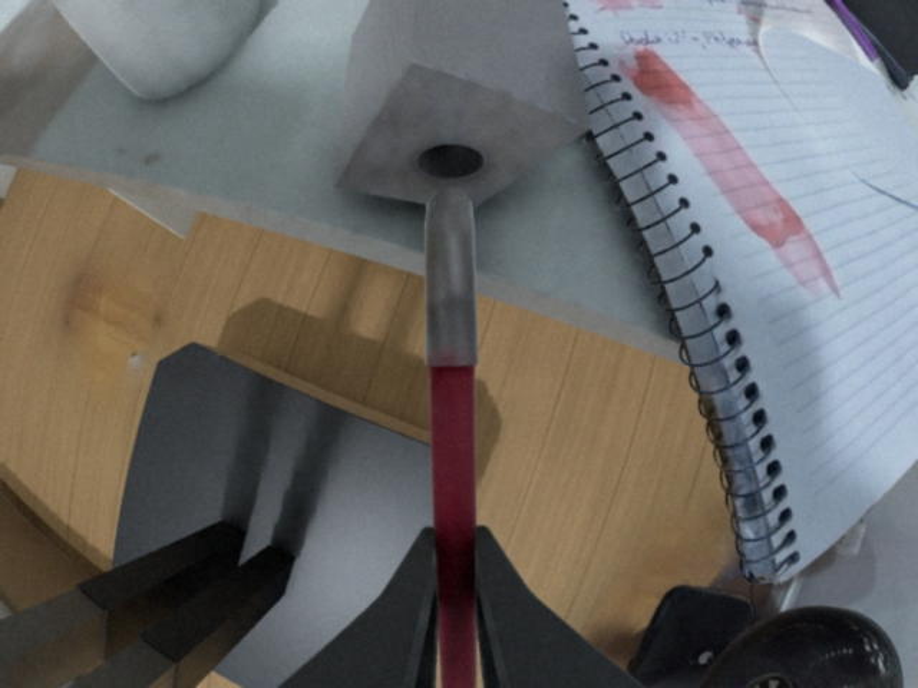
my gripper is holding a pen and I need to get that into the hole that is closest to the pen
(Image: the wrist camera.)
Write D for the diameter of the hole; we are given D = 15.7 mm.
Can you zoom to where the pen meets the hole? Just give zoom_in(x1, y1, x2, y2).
zoom_in(390, 90, 630, 330)
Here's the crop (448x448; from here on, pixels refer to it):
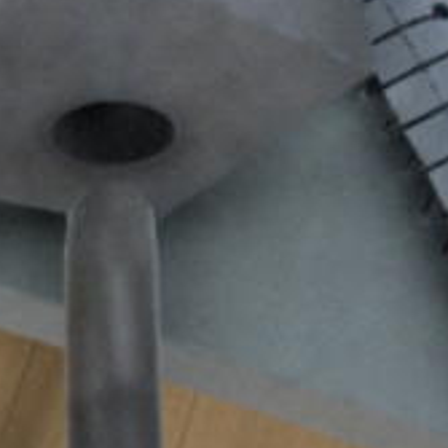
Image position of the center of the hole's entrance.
[112, 134]
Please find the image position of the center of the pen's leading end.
[110, 185]
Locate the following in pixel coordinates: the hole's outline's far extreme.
[113, 164]
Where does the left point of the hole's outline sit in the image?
[50, 136]
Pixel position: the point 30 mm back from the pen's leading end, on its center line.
[113, 424]
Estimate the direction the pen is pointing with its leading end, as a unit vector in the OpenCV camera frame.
[-0.02, -1.00, -0.01]
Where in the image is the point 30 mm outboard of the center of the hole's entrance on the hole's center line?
[116, 358]
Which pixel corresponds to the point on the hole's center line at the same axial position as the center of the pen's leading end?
[113, 183]
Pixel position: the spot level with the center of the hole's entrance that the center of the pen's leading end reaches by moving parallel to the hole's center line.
[109, 136]
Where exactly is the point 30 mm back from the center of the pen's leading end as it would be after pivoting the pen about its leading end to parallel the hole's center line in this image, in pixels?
[114, 420]
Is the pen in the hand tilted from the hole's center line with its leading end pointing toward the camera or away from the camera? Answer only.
Toward
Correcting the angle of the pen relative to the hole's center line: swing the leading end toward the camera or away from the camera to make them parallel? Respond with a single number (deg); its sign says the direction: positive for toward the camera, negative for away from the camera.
-8
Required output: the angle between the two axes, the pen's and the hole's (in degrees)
8°
